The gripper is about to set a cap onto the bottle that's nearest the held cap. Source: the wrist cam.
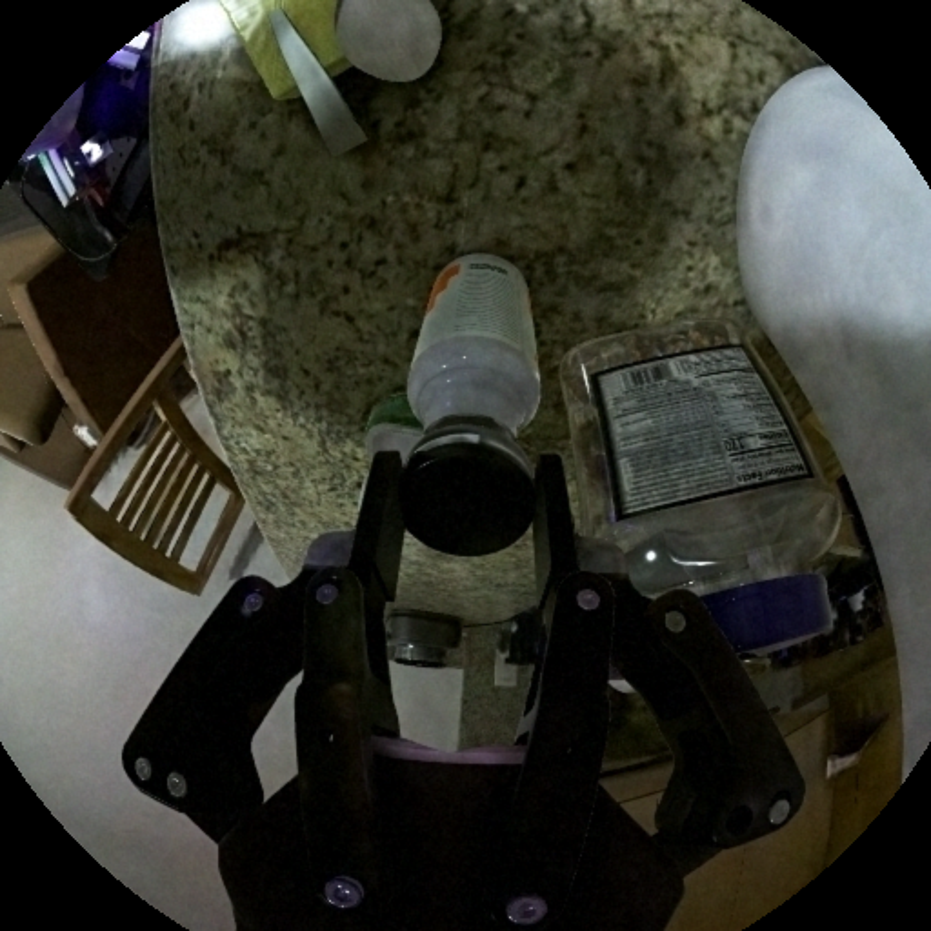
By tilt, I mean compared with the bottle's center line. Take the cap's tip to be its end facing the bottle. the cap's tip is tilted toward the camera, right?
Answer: no
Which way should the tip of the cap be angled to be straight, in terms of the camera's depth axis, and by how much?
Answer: Toward the camera, 20.5°
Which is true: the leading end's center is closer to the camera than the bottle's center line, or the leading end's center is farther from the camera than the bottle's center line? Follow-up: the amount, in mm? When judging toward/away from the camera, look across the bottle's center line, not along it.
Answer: closer, 0.4 mm
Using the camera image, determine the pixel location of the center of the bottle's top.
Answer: [469, 446]
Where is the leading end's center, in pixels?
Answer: [467, 481]
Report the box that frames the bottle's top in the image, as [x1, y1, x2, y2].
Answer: [421, 413, 517, 472]
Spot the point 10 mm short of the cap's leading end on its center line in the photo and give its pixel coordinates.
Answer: [465, 501]
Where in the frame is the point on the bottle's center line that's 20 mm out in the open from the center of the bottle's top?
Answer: [465, 498]
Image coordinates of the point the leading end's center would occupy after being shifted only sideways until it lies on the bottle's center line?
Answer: [466, 481]
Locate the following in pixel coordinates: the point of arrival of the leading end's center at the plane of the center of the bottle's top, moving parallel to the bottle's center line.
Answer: [470, 445]
